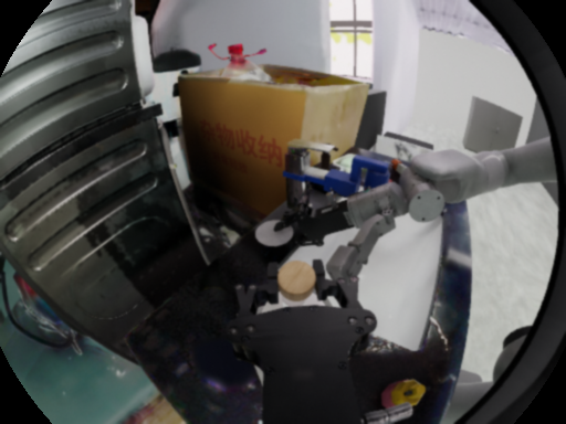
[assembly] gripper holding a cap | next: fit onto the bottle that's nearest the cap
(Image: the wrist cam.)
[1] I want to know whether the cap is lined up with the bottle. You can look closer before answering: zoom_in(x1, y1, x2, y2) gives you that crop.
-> zoom_in(230, 240, 350, 360)
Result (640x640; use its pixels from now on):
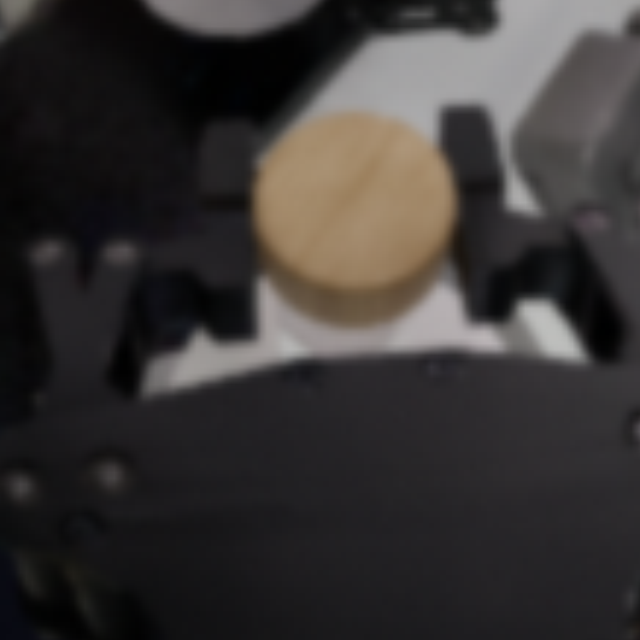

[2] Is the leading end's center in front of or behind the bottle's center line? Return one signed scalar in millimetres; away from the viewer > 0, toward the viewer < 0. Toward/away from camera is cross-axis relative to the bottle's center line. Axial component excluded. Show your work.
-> Leading end at (353, 241), bottle at (343, 301)
Gap along the axis ≈ 24.8 mm
Pushed straight on, it lands at (353, 317)
Its miss has a component of 15.3 px toward the viewer
Scale that way ≈ 4.89 px/mm
Offset = 15.3 / 4.89 = 3.1 mm
Final answer: -3.1

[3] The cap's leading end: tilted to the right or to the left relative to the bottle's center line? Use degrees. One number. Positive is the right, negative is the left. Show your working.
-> Leading end at (353, 241)
10 mm back along its center line: (354, 214)
If it were straight, that would be at (353, 206)
The difference has a component of 0.3 px to the right
At about 6.7 px/mm, that's 0.3 / 6.7 = 0.0 mm
Its upper end leans asin(0.0 / 10) = 0° that way
Final answer: 0

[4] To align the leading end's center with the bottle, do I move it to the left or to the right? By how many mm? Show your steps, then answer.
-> Leading end at (353, 241), bottle at (343, 301)
Gap along the axis ≈ 24.8 mm
Pushed straight on, it lands at (353, 317)
Its miss has a component of 9.5 px to the right
Scale that way ≈ 5.75 px/mm
Offset = 9.5 / 5.75 = 1.7 mm
Final answer: left, 1.7 mm

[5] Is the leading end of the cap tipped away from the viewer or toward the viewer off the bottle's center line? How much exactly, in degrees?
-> away, 9°
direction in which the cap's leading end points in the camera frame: [0.05, 0.69, 0.73]
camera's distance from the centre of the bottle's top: 20.6 cm
